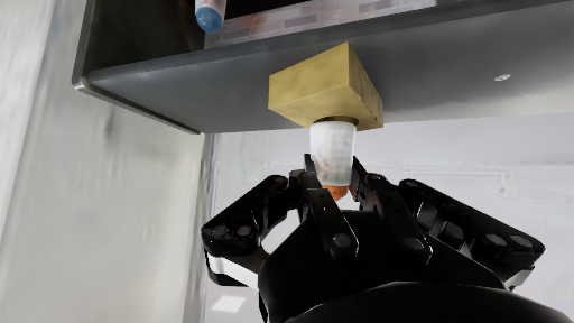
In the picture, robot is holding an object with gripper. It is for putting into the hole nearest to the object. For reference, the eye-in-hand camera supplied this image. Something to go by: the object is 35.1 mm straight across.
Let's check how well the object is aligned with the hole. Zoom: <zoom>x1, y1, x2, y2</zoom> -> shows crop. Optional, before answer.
<zoom>300, 90, 440, 230</zoom>
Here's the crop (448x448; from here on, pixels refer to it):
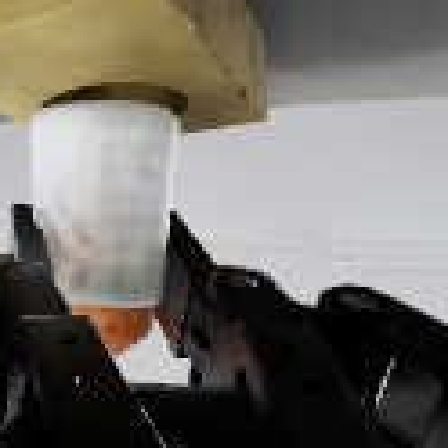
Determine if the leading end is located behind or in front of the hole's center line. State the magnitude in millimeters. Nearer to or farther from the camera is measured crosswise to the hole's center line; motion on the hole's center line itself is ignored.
Can't tell exactly from this view: probably between 15 mm in front and 3 mm in front. A closer look or another angle would help.
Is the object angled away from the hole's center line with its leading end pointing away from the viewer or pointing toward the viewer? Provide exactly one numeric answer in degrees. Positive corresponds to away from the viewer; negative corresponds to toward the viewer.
-8
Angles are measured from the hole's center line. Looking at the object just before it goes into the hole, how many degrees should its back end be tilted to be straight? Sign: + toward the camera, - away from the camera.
+8°
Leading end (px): (102, 112)
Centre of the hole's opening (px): (112, 109)
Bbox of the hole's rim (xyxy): [40, 82, 189, 131]
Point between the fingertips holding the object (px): (86, 242)
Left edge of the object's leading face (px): (32, 113)
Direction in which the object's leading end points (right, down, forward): [0.04, -1.00, 0.00]
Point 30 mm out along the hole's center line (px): (113, 225)
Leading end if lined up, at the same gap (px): (112, 120)
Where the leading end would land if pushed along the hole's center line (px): (102, 101)
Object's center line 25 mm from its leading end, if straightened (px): (103, 212)
